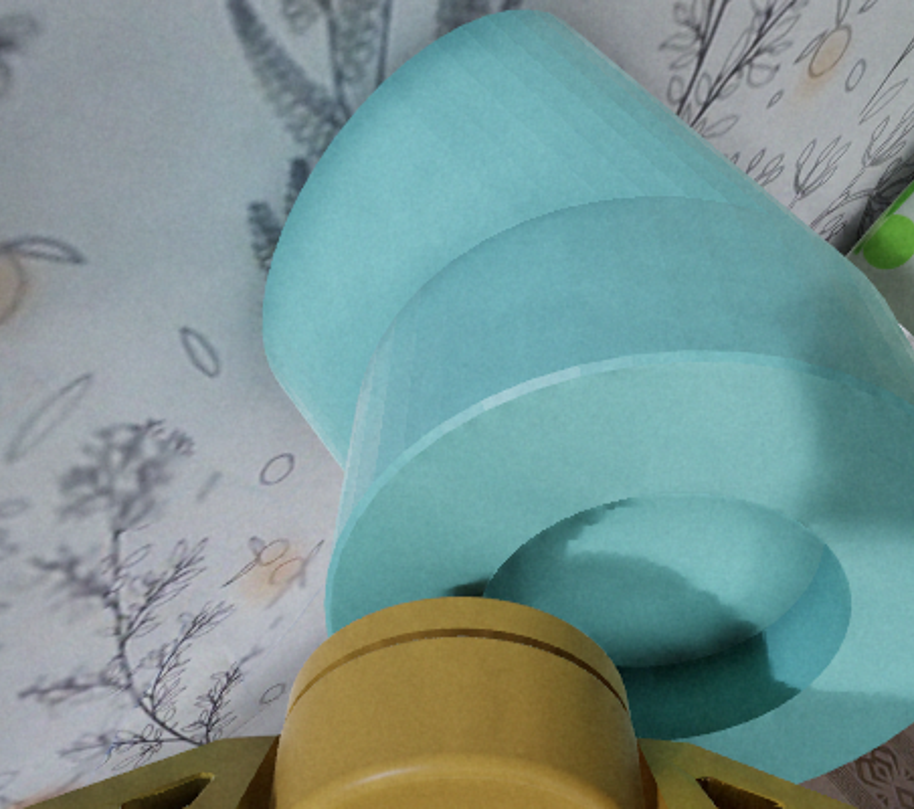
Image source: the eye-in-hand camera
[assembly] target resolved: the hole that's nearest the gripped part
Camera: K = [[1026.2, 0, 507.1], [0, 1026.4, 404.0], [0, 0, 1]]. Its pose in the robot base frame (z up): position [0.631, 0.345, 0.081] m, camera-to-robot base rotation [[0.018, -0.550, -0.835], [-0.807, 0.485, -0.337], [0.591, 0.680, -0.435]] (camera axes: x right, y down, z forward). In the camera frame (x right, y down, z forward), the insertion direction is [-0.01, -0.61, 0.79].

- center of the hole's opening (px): [661, 630]
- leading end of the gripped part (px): [459, 717]
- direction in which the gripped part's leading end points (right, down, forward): [-0.03, -0.55, 0.83]
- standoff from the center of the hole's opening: 9.6 mm
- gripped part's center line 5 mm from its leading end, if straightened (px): [457, 767]
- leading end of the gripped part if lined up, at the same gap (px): [675, 716]
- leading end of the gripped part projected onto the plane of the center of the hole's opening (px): [461, 631]
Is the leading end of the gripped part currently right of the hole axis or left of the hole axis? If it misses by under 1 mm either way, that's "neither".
left
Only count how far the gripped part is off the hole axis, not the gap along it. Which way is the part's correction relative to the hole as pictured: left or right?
Right
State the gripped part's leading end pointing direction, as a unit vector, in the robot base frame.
[-0.39, -0.52, -0.76]
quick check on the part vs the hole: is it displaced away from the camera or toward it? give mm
toward the camera, 1.6 mm
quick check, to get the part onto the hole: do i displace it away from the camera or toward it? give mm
away from the camera, 1.6 mm
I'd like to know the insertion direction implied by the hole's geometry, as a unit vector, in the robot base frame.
[-0.33, -0.56, -0.77]
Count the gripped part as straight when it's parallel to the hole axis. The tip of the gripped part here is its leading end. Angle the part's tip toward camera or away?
toward
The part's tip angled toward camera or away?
away
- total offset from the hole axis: 19.1 mm
